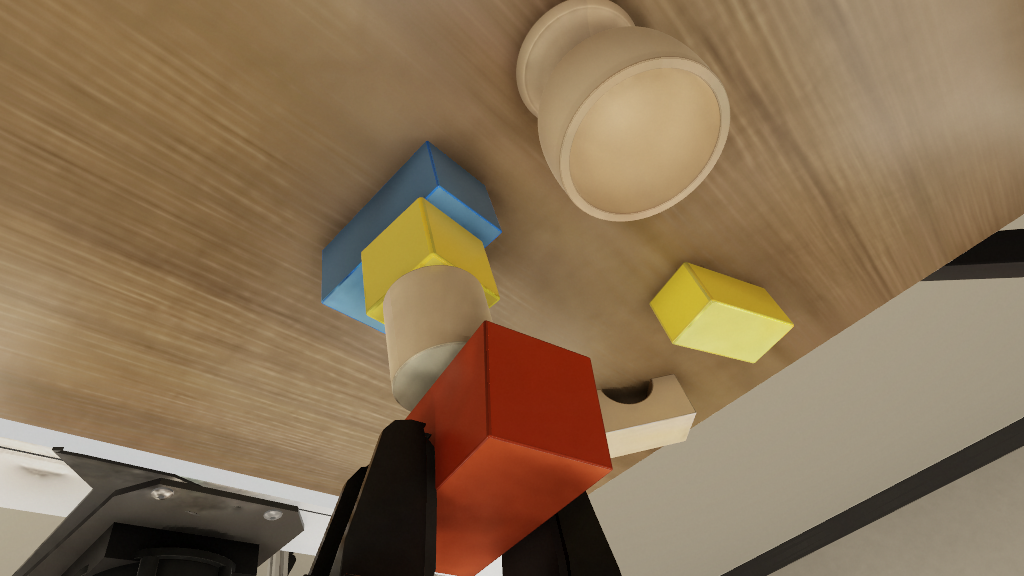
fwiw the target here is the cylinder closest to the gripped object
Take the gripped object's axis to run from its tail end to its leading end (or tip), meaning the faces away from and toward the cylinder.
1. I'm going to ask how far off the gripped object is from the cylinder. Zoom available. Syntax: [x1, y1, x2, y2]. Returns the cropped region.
[290, 266, 600, 576]
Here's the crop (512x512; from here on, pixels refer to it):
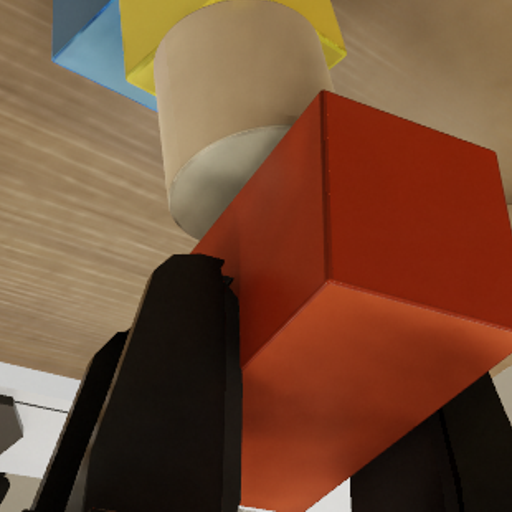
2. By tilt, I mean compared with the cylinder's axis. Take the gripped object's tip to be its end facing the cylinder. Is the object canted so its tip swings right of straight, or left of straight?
Right
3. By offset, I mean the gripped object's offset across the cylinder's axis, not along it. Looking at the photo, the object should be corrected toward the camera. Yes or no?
Yes
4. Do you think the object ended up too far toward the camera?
No
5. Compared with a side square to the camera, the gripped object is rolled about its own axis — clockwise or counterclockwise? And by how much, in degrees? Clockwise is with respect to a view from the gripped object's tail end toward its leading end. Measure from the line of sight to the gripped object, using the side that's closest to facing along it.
Clockwise, 29°
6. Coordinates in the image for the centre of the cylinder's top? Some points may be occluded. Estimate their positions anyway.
(264, 192)
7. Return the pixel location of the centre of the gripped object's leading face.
(307, 236)
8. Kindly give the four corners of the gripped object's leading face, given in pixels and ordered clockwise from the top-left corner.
(319, 86), (499, 151), (299, 345), (143, 309)
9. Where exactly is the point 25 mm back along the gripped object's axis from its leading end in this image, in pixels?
(311, 390)
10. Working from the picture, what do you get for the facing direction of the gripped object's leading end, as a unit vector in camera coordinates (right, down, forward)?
[-0.07, -0.68, 0.73]
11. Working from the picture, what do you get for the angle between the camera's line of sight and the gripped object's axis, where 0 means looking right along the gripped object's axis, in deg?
55°
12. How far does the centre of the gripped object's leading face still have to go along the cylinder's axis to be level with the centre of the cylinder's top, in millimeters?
6.4 mm
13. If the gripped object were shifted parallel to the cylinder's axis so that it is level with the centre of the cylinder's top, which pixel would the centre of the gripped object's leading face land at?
(300, 204)
